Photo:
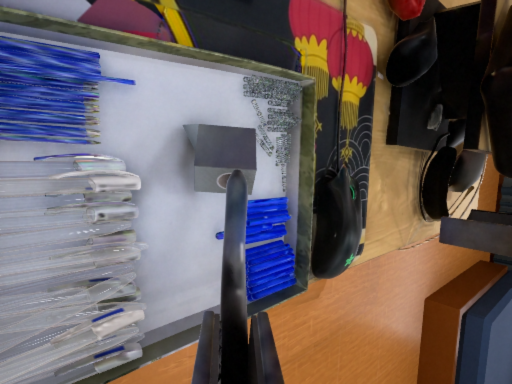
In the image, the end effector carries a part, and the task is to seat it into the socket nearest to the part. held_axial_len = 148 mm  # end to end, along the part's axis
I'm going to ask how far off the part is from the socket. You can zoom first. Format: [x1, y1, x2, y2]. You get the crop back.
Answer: [160, 90, 320, 250]
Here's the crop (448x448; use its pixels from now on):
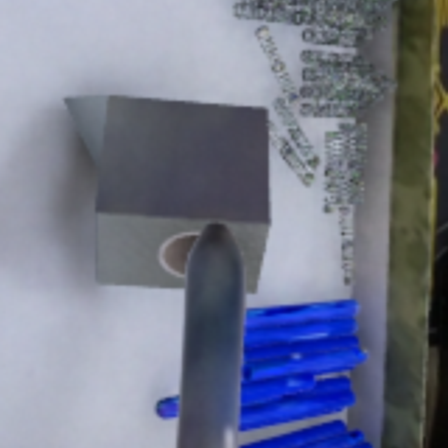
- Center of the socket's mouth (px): (195, 256)
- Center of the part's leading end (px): (216, 231)
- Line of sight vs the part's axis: 44.7 degrees
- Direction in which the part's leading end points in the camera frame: [-0.02, -0.74, 0.67]
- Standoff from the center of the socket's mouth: 9.4 mm
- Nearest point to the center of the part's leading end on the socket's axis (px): (194, 287)
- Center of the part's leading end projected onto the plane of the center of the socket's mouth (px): (216, 199)

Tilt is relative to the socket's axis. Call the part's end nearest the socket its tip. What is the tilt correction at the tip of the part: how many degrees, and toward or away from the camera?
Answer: 5.9° toward the camera

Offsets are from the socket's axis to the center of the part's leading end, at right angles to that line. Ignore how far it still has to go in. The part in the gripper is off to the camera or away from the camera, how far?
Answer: To the camera, 21.2 mm.

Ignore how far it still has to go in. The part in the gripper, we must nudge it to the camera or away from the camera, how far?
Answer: Away from the camera, 21.2 mm.
